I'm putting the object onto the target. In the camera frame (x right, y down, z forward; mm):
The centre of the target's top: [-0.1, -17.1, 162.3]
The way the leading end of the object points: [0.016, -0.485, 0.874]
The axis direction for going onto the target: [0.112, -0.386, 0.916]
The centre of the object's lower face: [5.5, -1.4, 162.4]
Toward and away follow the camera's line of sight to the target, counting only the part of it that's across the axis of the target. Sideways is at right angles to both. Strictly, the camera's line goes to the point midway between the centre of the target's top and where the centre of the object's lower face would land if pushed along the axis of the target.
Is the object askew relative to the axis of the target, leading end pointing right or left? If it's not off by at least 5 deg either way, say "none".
Left
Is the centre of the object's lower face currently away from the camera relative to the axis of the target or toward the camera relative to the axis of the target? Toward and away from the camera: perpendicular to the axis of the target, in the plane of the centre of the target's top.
Away
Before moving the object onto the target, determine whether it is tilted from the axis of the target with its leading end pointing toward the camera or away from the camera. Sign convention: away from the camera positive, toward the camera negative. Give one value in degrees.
-5
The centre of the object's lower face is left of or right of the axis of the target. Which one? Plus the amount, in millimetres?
Right, 9.7 mm
